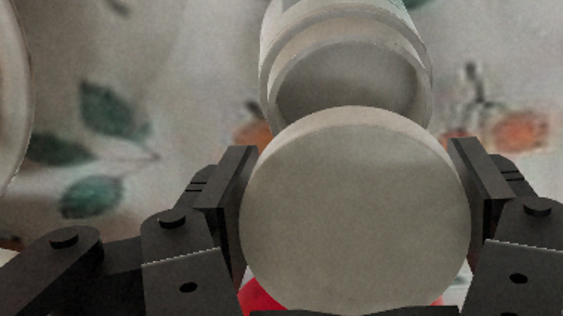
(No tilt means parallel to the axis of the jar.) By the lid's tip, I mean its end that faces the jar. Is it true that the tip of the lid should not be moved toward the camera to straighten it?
No
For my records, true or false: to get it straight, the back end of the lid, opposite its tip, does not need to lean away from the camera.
False
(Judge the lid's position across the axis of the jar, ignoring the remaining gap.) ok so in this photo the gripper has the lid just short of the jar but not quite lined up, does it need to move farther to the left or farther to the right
farther to the right
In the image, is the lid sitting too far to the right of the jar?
No
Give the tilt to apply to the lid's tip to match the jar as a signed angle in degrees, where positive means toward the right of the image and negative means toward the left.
-4°
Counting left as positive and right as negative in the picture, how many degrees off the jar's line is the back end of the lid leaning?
4°
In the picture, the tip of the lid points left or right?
right
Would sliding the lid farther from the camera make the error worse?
Yes
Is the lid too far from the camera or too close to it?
Too far from the camera, by 13.0 mm.
